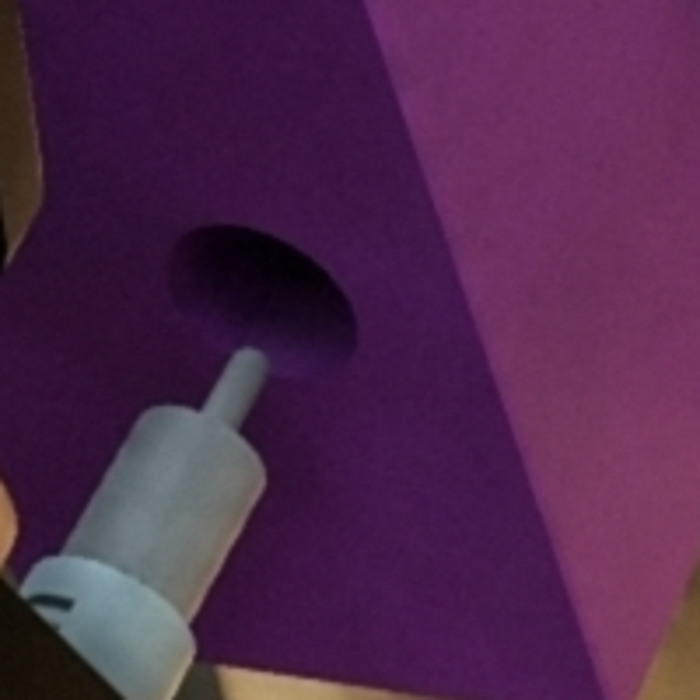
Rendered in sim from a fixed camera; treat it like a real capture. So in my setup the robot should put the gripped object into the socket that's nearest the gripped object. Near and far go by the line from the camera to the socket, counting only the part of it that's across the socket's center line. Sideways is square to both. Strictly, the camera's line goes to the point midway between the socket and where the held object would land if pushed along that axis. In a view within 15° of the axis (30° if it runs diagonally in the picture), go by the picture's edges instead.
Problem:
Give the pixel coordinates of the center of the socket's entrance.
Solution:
(261, 303)
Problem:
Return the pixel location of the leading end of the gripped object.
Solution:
(257, 352)
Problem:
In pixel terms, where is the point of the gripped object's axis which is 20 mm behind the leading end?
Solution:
(127, 584)
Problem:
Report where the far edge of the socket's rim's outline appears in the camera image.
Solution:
(230, 357)
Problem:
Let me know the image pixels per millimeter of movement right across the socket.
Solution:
15.2
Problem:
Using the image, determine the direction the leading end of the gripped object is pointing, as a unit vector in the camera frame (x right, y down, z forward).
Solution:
[0.40, -0.79, 0.46]
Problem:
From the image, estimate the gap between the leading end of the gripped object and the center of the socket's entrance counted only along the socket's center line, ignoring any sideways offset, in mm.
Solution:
1.8 mm
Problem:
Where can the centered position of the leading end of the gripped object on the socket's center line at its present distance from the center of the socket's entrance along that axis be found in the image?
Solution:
(250, 323)
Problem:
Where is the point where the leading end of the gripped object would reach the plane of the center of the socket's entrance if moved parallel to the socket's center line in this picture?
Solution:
(268, 333)
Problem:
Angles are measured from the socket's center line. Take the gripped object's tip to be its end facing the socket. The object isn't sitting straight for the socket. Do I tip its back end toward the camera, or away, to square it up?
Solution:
Toward
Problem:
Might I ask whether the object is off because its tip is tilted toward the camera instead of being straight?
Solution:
Yes
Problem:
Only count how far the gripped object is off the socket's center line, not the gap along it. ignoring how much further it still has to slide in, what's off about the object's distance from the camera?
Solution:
it's too far
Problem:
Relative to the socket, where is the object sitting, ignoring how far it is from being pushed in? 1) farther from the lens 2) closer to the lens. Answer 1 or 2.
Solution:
1
